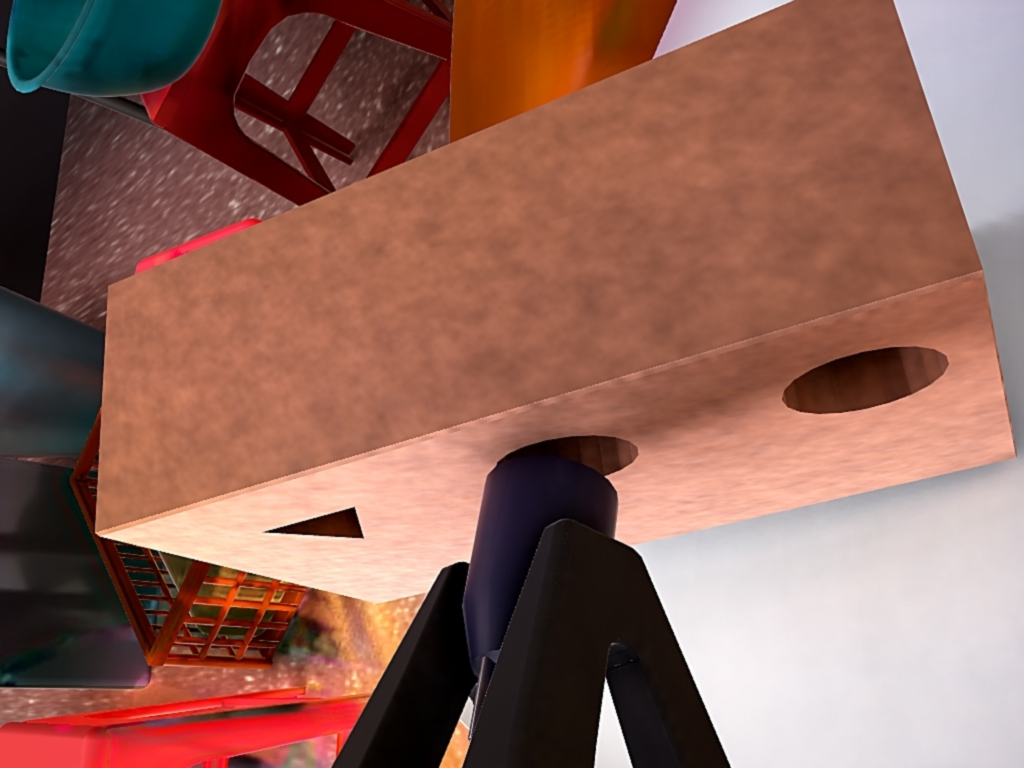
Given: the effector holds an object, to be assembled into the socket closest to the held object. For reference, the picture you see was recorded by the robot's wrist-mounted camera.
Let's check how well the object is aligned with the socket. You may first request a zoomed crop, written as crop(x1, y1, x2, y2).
crop(380, 340, 680, 640)
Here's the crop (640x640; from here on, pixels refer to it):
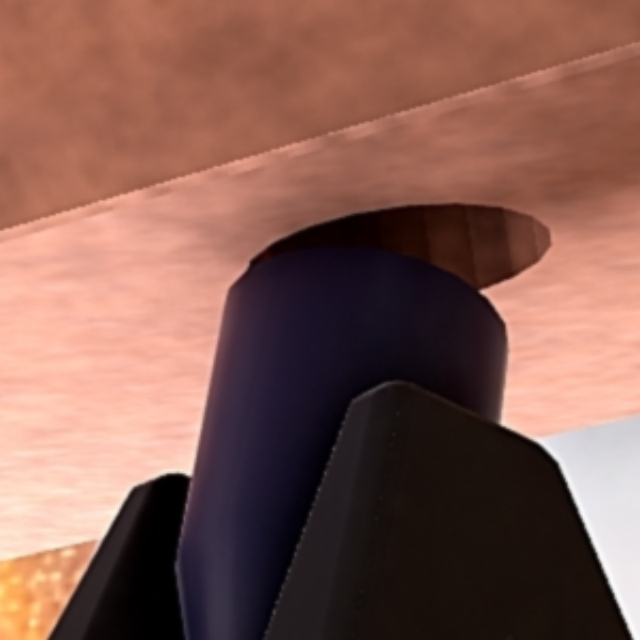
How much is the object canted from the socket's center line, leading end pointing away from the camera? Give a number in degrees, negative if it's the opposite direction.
17
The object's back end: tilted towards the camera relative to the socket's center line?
yes
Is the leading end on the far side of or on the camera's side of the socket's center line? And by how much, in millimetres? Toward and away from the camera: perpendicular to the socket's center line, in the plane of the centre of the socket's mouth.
2 mm to the camera's side
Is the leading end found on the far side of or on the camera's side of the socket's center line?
camera's side
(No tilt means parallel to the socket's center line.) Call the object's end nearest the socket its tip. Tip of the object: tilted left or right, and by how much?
Right by 13°
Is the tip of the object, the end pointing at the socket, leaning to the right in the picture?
Yes
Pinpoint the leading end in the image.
[364, 331]
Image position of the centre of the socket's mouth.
[398, 260]
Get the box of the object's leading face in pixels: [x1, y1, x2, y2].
[224, 247, 508, 408]
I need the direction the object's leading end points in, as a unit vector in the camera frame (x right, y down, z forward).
[0.15, -0.77, 0.63]
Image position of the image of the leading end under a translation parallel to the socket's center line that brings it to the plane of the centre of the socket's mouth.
[354, 254]
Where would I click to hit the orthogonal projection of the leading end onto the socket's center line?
[408, 336]
